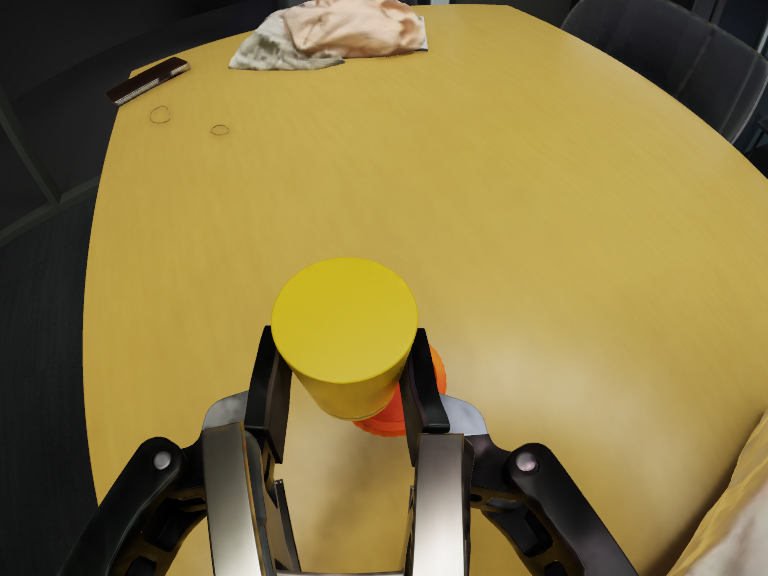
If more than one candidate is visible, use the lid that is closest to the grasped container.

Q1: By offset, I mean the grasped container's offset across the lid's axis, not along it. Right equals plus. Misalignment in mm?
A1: -15.8 mm
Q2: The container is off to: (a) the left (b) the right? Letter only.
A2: a
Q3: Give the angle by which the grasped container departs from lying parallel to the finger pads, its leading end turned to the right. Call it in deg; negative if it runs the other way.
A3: 3
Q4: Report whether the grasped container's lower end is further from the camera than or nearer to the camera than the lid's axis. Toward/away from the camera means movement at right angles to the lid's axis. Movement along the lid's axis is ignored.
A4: Nearer
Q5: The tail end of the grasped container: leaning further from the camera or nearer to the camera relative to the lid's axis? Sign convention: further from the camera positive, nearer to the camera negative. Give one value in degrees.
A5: 1
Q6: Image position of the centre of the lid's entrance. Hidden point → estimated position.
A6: [391, 377]
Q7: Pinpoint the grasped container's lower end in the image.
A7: [352, 379]
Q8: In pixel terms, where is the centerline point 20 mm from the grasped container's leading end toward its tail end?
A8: [349, 357]
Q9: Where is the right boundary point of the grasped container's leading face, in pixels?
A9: [396, 377]
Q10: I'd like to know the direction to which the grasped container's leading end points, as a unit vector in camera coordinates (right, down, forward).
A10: [-0.02, 0.59, 0.81]
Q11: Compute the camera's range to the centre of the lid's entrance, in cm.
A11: 16.4 cm
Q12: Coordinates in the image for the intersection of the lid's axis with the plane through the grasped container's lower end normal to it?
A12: [391, 365]
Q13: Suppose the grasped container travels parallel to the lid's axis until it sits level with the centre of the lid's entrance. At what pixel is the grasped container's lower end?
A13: [354, 390]
